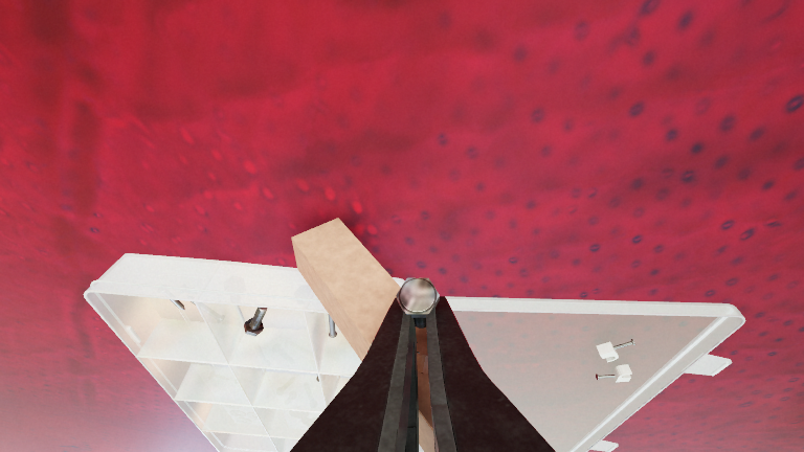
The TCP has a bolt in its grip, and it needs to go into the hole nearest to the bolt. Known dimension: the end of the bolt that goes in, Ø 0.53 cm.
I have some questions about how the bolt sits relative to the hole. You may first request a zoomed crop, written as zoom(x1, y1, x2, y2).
zoom(320, 220, 520, 420)
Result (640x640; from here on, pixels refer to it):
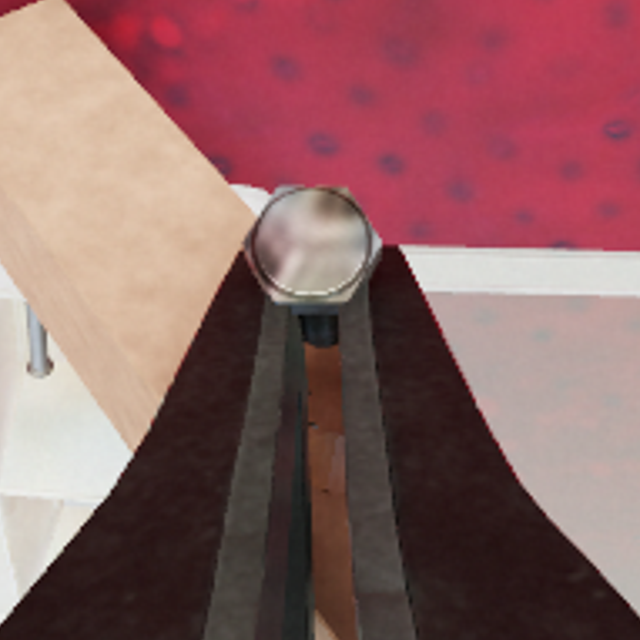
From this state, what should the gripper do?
Swing the bolt's tail end 5 degrees right and 16 degrees to the far side, pivoting on its leading end. Shift the bolt 3 mm right and 6 mm to the near side. Then push it straight in.
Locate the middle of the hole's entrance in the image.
x=331, y=462
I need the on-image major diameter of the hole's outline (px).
65
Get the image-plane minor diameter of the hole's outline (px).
58
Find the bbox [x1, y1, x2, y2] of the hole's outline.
[300, 433, 363, 493]
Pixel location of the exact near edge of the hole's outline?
x=326, y=493
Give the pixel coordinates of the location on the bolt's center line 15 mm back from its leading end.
x=314, y=265
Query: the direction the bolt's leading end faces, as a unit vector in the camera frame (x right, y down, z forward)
[0.09, 0.54, 0.84]
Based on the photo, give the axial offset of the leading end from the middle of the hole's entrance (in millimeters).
15
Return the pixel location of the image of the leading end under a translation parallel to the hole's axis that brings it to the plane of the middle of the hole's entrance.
x=309, y=405
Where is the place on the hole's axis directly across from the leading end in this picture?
x=347, y=383
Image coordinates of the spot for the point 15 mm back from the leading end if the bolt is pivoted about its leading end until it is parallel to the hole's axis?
x=339, y=226
